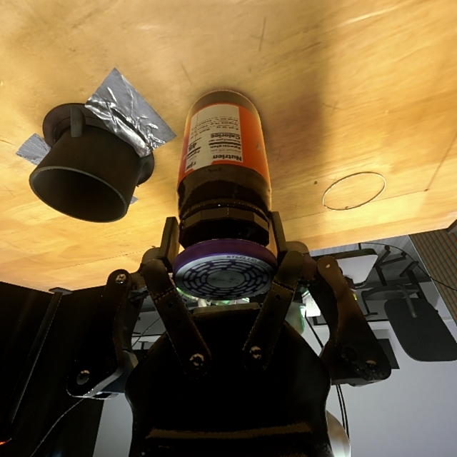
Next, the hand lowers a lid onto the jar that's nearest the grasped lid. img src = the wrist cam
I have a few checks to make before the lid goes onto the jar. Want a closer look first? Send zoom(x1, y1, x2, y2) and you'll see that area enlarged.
zoom(120, 150, 280, 310)
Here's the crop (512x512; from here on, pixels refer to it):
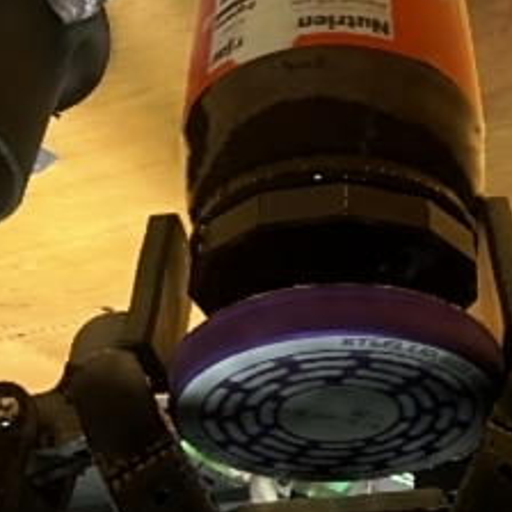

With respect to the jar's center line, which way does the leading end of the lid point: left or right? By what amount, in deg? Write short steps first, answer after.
Leading end at (337, 381)
10 mm back along its center line: (338, 426)
If it were straight, that would be at (338, 429)
The difference has a component of 0.7 px right
At about 5.13 px/mm, that's 0.7 / 5.13 = 0.1 mm
Its back end leans asin(0.1 / 10) = 1° that way, so its leading end points left
Answer: 1 degree left

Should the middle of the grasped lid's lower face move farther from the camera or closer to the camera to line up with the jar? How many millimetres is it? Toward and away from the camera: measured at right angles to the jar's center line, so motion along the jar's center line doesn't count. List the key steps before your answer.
Leading end at (337, 381), jar at (334, 297)
Gap along the axis ≈ 16.0 mm
Pushed straight on, it lands at (336, 310)
Its miss has a component of 12.8 px farther from the camera
Scale that way ≈ 2.16 px/mm
Offset = 12.8 / 2.16 = 5.9 mm
Answer: 5.9 mm closer

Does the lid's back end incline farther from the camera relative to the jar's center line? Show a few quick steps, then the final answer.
Leading end at (337, 381)
10 mm back along its center line: (338, 426)
If it were straight, that would be at (338, 429)
The difference has a component of 2.1 px closer to the camera
At about 1.56 px/mm, that's 2.1 / 1.56 = 1.3 mm
Its back end leans asin(1.3 / 10) = 7° that way, so its leading end points farther from the camera
Answer: No

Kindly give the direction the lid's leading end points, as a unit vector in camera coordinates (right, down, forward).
[-0.04, -0.77, 0.64]

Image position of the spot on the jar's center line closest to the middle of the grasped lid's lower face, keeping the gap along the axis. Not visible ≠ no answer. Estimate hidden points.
(335, 370)

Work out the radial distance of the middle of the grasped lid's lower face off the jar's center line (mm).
5.9
